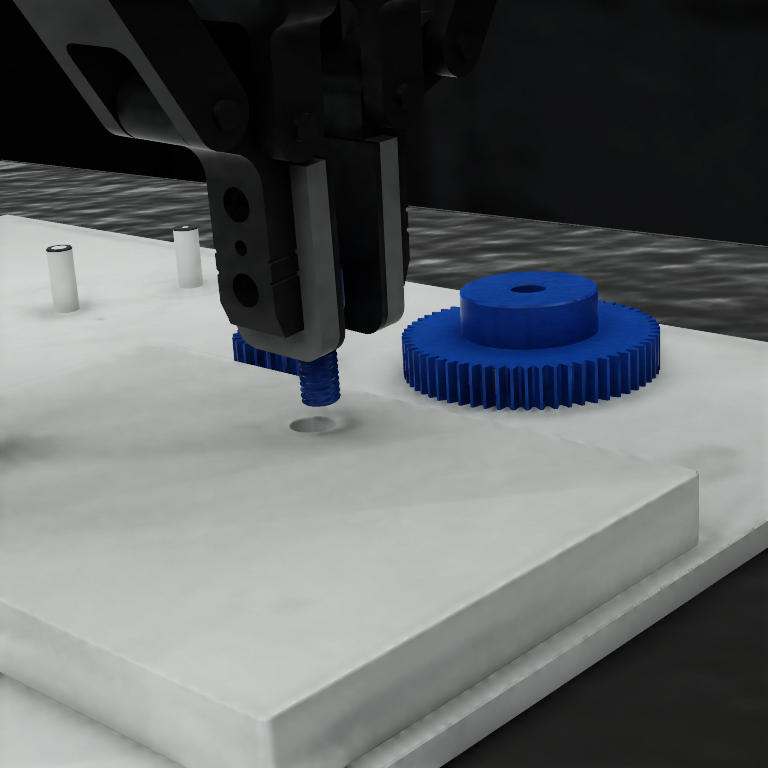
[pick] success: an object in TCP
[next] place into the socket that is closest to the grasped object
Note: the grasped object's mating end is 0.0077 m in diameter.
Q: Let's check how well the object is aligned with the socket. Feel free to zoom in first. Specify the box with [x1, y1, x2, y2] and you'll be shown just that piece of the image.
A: [260, 350, 380, 470]
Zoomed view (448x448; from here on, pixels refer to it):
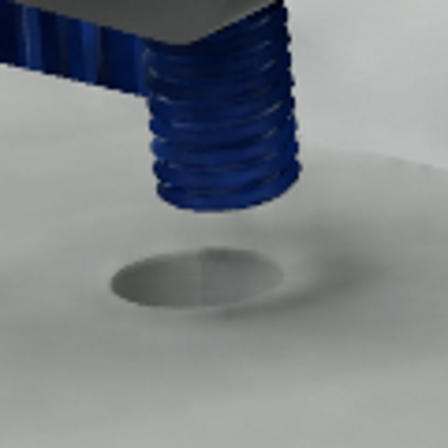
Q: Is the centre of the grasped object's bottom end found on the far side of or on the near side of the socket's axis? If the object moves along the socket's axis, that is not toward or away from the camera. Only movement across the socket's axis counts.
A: far side
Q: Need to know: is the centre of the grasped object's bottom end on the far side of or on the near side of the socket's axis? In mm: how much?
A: far side, 2.1 mm
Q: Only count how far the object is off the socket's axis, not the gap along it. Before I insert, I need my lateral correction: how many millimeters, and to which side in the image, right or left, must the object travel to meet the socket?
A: 1.9 mm, left
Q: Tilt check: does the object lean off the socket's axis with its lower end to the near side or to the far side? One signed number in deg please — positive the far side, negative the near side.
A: 5.7
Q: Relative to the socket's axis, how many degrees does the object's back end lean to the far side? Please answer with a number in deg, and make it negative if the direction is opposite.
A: -5.7
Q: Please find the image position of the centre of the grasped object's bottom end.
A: (227, 181)
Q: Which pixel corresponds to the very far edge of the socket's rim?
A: (196, 246)
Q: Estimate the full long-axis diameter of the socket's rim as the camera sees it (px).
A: 170 px
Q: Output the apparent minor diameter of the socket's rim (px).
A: 56 px
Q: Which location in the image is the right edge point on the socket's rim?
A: (284, 267)
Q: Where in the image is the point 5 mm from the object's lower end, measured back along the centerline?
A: (220, 94)
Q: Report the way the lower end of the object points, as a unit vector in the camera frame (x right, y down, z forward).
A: [0.06, 0.91, 0.40]
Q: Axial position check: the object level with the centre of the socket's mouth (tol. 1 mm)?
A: no
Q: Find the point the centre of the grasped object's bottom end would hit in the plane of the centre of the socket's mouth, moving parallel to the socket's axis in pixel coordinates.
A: (233, 258)
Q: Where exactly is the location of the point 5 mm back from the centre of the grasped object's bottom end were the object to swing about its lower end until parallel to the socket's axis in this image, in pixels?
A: (220, 91)
